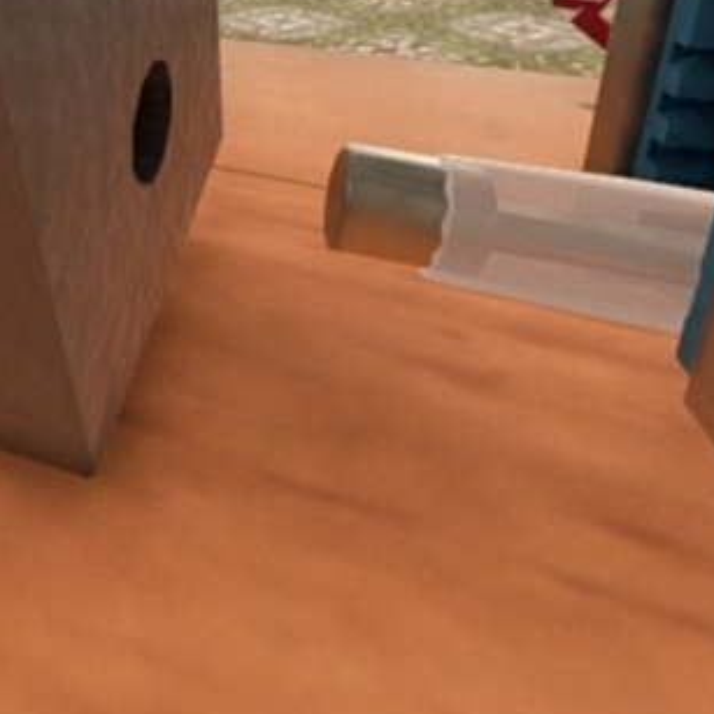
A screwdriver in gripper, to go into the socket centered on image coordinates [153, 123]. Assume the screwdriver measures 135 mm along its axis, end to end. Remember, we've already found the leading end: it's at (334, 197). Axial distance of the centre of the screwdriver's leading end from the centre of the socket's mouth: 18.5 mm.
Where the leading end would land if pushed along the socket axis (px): (118, 161)
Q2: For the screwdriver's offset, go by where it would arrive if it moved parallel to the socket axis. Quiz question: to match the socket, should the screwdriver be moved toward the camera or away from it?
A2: Away from it
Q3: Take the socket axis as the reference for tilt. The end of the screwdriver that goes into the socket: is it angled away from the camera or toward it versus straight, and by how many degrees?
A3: Toward the camera, 14.5°
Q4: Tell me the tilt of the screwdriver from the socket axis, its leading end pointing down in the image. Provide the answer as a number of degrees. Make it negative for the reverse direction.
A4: -1.1
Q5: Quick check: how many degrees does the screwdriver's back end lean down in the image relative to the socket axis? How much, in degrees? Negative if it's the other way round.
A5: 1.1
